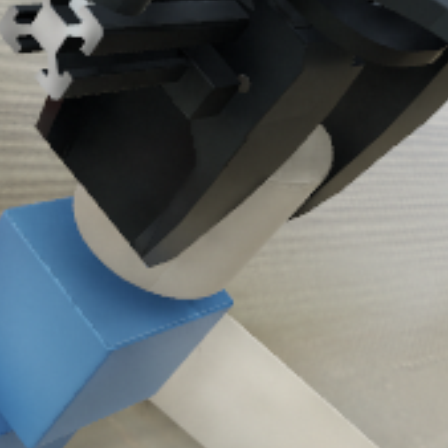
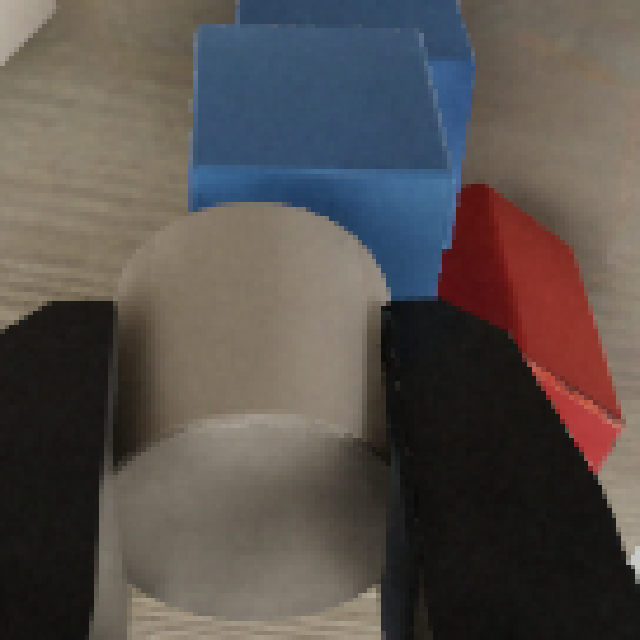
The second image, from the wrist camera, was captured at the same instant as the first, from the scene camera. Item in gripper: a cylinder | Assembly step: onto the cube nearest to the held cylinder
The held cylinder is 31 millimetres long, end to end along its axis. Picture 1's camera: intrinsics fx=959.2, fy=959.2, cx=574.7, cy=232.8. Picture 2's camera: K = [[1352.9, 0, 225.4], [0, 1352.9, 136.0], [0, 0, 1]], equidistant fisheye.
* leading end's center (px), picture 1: (159, 231)
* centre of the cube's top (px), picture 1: (127, 258)
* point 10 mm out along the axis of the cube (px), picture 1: (156, 220)
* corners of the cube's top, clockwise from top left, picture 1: (0, 207), (142, 180), (238, 303), (109, 351)
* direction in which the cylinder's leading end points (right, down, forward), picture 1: [-0.68, 0.60, 0.43]
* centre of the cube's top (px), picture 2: (314, 279)
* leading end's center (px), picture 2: (251, 308)
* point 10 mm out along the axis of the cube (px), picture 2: (319, 343)
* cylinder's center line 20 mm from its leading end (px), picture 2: (254, 445)
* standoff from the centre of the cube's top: 3 mm
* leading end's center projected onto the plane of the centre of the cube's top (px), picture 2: (251, 292)
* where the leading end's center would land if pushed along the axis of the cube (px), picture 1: (152, 240)
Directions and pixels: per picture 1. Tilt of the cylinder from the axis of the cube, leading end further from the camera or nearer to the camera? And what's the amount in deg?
0°
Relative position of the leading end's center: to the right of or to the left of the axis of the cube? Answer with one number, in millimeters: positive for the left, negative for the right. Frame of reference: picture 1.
-1
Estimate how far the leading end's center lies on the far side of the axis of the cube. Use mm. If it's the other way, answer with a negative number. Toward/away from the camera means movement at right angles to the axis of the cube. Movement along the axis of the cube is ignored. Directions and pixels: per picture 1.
7
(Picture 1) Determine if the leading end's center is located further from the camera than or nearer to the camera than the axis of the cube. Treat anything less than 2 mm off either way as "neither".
further
